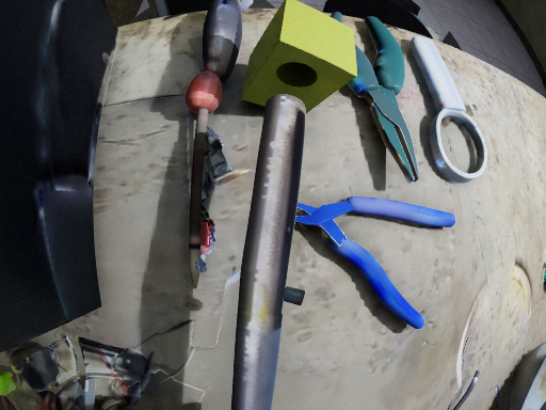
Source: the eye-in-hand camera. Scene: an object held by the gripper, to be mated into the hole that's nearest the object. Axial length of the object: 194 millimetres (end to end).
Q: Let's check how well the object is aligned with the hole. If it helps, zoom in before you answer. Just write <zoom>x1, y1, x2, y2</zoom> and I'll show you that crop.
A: <zoom>180, 10, 450, 280</zoom>
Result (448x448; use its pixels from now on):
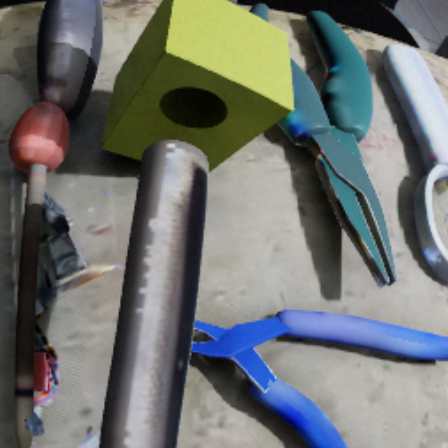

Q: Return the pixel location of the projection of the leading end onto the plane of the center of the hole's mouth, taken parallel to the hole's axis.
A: (181, 107)

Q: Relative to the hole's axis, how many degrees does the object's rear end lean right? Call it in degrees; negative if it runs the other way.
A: 0

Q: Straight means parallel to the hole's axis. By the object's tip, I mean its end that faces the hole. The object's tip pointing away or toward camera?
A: away

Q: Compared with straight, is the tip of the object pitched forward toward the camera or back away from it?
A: The tip is pitched back away from the camera.

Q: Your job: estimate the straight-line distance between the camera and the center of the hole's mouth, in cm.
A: 12.6 cm

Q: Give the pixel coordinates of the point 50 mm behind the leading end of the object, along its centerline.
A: (154, 339)

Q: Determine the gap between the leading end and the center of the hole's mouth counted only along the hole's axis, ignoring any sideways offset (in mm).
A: 19 mm

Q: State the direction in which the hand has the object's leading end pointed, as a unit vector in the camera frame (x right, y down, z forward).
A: [0.11, -0.97, 0.21]

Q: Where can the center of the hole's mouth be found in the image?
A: (193, 109)

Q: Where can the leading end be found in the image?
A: (175, 159)
